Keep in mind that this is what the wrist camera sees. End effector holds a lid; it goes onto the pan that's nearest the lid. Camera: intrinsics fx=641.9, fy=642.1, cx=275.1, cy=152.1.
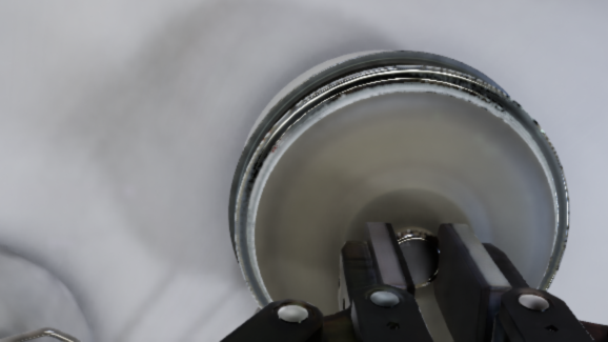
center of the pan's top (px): [388, 210]
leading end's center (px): [400, 230]
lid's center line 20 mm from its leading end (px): [413, 261]
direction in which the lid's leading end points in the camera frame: [0.01, -0.29, 0.96]
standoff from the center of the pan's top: 0.014 m
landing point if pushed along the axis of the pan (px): [386, 209]
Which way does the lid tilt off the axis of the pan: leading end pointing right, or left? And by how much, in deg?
right, 7°
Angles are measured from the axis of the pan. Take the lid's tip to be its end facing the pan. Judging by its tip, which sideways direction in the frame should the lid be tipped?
Left
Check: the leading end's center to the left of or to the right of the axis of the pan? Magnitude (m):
left, 0.001 m
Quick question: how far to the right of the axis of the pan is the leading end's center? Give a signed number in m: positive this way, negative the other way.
-0.001
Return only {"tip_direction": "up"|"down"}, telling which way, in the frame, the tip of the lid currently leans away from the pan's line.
{"tip_direction": "down"}
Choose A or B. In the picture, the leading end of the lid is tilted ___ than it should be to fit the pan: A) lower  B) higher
A
